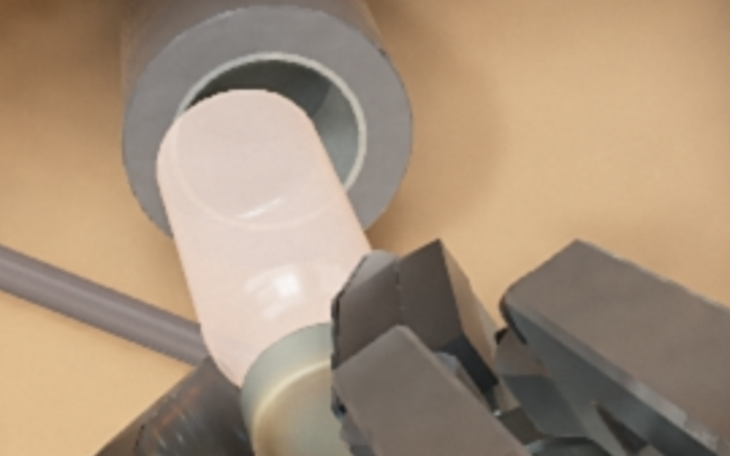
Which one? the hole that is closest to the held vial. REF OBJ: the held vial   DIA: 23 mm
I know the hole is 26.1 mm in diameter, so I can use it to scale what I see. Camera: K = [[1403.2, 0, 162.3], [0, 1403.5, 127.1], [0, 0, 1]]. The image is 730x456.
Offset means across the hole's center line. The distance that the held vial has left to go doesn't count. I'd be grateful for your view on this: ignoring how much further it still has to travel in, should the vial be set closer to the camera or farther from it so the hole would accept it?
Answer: farther

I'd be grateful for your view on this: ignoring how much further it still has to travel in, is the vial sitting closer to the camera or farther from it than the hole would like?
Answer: closer

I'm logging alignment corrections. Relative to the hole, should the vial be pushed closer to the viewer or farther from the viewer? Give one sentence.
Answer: It should be pushed farther from the viewer.

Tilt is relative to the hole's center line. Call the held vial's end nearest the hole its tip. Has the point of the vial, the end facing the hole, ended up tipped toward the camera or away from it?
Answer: Toward the camera

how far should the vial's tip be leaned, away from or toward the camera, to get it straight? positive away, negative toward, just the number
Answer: +11°

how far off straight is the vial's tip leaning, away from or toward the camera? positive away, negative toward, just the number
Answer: -11°

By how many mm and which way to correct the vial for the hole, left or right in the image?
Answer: 4.8 mm right

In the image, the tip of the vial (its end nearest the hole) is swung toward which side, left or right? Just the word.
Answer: left
